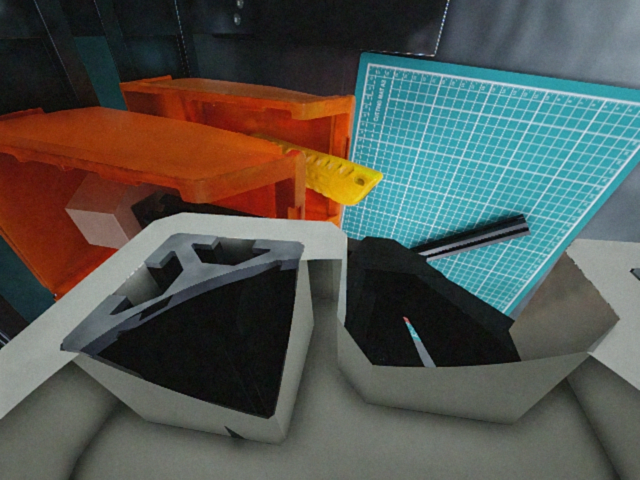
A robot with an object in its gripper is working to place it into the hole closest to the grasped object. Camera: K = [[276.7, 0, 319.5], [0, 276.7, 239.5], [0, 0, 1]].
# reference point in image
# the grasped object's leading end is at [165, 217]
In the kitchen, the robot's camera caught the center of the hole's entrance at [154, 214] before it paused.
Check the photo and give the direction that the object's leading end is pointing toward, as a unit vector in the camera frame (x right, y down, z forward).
[-0.92, -0.23, 0.33]
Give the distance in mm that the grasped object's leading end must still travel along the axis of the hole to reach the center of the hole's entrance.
3.4 mm
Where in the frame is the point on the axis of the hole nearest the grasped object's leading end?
[159, 214]
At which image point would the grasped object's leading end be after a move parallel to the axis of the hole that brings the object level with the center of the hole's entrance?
[160, 216]
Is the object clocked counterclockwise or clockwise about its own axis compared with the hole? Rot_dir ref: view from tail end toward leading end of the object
counterclockwise
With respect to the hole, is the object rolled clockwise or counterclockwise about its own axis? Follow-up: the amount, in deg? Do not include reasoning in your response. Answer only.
counterclockwise, 18.1°
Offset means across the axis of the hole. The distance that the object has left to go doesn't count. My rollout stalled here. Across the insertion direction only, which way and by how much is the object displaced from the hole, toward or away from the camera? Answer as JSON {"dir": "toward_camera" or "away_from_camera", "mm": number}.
{"dir": "away_from_camera", "mm": 3.8}
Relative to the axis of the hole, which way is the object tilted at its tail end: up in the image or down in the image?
down
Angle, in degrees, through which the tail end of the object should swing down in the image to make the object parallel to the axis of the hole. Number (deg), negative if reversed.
-7.0
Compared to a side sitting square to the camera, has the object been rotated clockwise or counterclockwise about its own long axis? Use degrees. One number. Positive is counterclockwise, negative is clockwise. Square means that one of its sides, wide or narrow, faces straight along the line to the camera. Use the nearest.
-28.2
